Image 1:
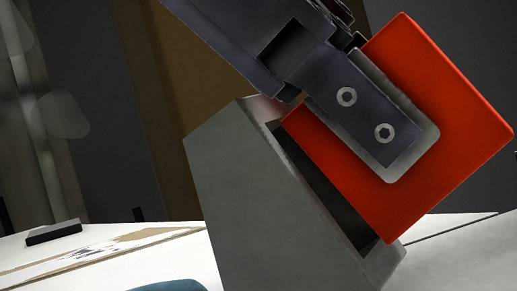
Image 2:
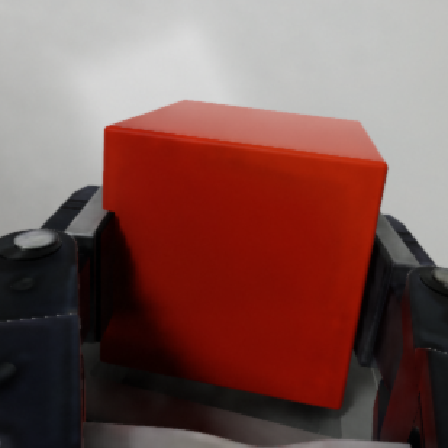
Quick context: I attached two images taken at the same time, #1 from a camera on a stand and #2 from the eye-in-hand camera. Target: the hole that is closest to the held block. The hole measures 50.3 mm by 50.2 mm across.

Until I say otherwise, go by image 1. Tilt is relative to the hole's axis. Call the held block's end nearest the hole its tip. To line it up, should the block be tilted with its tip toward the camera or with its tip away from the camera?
Tilt it 4° with its tip away from the camera.
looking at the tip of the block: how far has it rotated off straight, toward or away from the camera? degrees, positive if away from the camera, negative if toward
-4°
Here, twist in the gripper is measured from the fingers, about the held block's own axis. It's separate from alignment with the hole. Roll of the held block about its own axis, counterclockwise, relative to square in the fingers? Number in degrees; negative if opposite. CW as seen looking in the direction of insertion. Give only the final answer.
-10
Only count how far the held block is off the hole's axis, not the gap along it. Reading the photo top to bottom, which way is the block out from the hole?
Toward the bottom
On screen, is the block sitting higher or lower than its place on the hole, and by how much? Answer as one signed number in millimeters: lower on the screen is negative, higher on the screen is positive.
-2.2 mm
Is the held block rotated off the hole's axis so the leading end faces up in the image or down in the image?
down
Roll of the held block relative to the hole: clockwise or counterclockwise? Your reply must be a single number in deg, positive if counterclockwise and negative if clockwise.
-1
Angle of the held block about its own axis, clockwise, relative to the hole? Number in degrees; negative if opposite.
1
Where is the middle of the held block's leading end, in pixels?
(343, 178)
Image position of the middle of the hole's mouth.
(328, 180)
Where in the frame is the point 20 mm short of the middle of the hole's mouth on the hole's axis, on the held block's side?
(378, 143)
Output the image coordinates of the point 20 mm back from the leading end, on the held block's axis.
(390, 136)
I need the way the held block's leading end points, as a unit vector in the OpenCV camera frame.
[-0.73, 0.66, 0.17]
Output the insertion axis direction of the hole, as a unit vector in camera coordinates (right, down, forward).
[-0.77, 0.58, 0.24]
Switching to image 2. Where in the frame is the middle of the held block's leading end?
(237, 317)
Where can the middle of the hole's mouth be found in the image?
(232, 337)
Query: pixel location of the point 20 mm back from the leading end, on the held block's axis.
(245, 244)
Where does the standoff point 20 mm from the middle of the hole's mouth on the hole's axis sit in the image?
(246, 262)
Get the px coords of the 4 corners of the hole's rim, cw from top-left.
(165, 275), (328, 313), (342, 440), (87, 374)
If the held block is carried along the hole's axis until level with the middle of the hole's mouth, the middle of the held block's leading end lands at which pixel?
(234, 333)
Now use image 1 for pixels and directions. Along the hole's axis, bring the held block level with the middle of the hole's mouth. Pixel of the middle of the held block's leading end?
(332, 186)
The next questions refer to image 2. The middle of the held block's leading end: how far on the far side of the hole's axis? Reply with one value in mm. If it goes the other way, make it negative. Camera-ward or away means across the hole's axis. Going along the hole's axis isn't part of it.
2.2
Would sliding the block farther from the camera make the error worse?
Yes
